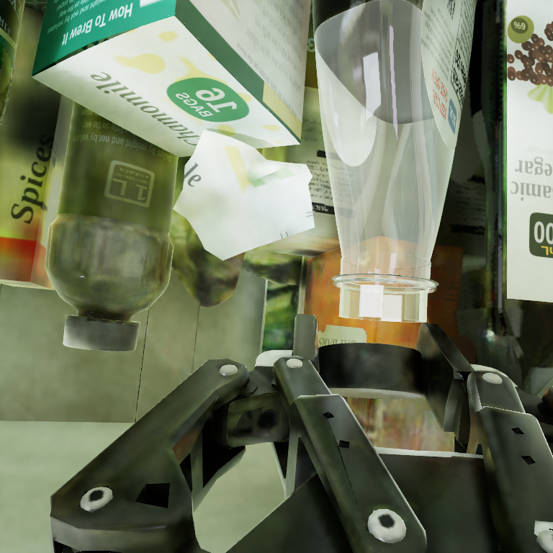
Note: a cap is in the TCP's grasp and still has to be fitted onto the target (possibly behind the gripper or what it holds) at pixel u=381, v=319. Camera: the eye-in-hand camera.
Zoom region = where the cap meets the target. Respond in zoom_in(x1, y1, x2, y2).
zoom_in(280, 230, 500, 450)
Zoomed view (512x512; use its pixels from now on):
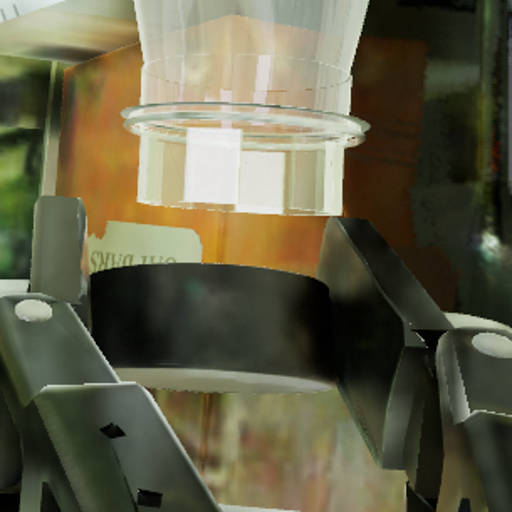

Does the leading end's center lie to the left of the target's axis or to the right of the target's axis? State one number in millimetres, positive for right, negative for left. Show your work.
Leading end at [202, 284], target at [236, 209]
Gap along the axis ≈ 12.8 mm
Pushed straight on, it lands at [207, 204]
Its miss has a component of 29.1 px left
Scale that way ≈ 6.23 px/mm
Offset = 29.1 / 6.23 = 4.7 mm
=> -4.7

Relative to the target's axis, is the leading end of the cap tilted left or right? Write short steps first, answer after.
Leading end at [202, 284]
10 mm back along its center line: [203, 348]
If it were straight, that would be at [199, 348]
The difference has a component of 4.9 px right
At about 6.52 px/mm, that's 4.9 / 6.52 = 0.8 mm
Its tail end leans asin(0.8 / 10) = 5° that way, so its leading end points left
=> Left

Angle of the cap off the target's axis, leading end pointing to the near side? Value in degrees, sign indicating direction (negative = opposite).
-11
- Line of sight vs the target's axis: 87°
